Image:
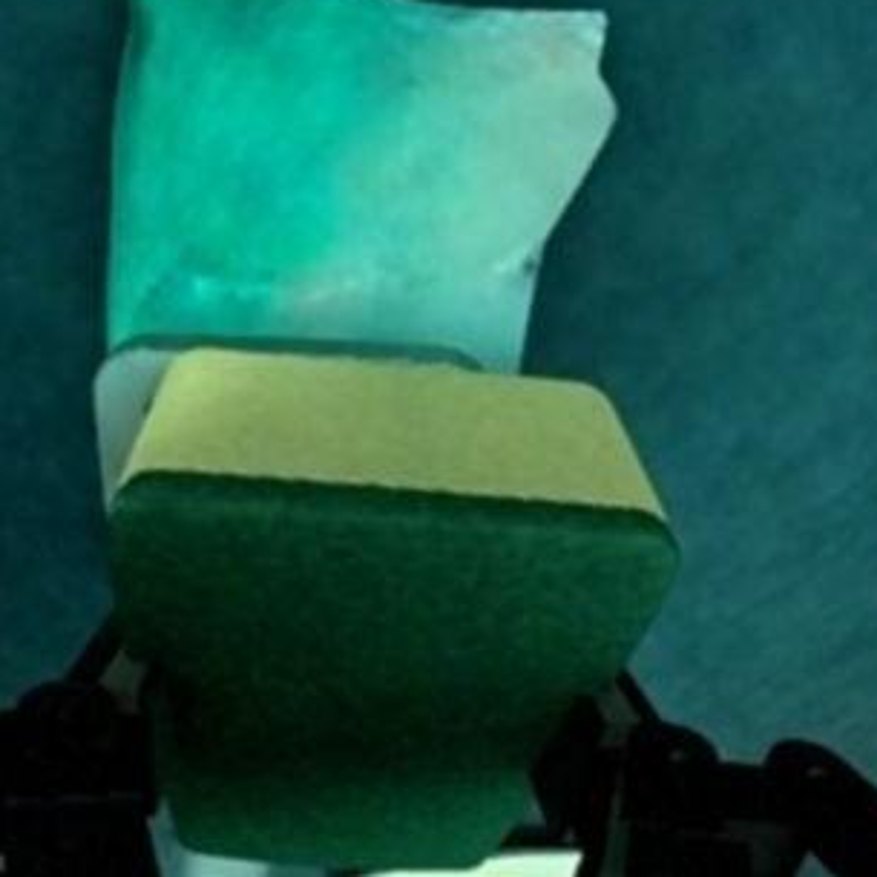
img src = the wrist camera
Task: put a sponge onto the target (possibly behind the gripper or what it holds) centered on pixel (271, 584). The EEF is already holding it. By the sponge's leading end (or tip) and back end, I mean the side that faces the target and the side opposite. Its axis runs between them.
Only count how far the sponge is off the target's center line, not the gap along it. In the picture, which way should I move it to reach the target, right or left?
left

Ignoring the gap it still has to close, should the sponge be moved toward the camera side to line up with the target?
No

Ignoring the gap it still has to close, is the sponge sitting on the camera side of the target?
Yes
